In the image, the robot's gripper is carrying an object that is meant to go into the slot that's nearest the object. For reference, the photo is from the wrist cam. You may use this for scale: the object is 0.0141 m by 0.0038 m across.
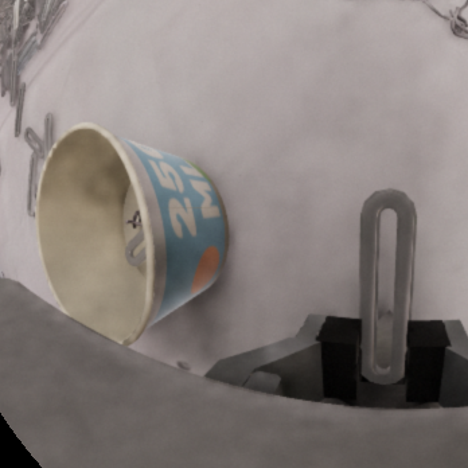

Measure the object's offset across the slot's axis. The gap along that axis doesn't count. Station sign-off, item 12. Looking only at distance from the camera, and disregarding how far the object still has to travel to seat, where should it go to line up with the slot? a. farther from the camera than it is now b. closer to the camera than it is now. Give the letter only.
a

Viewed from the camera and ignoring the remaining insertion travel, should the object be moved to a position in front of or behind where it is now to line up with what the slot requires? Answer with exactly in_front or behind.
behind

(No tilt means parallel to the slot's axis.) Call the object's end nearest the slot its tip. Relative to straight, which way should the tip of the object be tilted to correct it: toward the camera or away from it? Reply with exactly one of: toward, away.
toward
